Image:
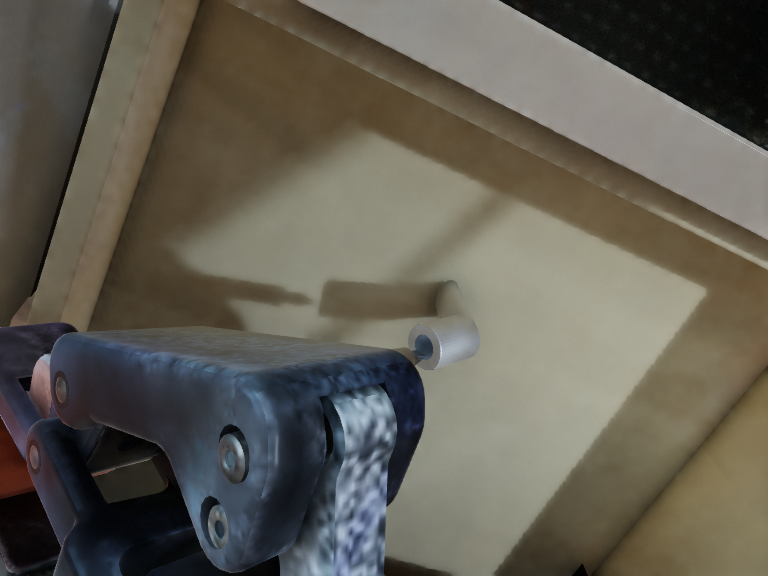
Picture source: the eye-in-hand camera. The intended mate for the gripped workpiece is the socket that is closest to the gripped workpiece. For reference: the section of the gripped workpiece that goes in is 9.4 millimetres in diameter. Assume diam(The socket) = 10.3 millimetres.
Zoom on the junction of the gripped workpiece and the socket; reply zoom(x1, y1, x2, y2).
zoom(370, 280, 470, 380)
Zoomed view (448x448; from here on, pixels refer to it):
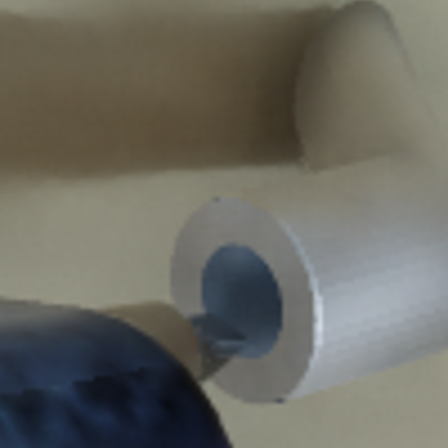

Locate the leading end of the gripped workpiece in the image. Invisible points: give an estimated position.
[244, 341]

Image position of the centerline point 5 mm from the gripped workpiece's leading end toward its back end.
[207, 348]

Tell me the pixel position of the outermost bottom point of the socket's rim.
[257, 358]

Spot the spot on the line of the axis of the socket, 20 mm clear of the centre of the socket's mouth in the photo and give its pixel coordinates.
[68, 349]

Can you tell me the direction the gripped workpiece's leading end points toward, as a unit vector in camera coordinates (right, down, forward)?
[0.67, -0.03, 0.74]

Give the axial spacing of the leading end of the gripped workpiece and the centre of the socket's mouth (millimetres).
2

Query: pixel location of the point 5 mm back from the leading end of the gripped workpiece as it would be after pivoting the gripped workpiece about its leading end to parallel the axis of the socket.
[201, 353]

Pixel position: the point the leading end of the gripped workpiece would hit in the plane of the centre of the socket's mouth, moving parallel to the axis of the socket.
[261, 336]

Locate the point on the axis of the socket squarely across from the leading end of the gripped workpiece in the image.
[223, 306]

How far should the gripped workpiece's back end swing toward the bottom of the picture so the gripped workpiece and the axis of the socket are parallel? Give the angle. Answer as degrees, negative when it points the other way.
4.1

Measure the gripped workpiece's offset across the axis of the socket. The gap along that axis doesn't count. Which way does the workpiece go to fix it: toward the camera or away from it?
Away from the camera, 1 mm.

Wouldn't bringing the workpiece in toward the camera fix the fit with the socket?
No

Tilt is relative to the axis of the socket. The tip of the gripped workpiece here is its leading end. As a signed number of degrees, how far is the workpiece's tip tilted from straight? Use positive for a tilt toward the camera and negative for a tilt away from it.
-9.1°

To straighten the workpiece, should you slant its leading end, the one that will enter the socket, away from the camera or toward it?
toward
